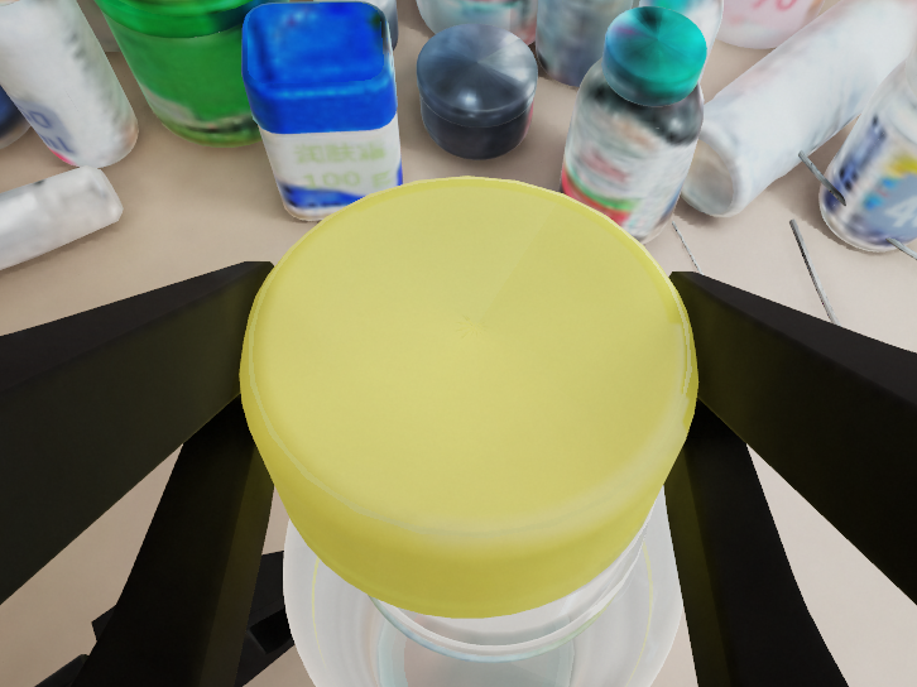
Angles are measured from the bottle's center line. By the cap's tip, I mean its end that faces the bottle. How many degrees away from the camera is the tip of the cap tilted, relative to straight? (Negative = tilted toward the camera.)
-8°
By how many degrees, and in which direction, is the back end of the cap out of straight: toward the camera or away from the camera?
8°, away from the camera
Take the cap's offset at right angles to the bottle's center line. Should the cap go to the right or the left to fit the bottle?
It should go to the right.
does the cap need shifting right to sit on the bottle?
yes
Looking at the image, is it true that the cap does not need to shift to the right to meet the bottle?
No
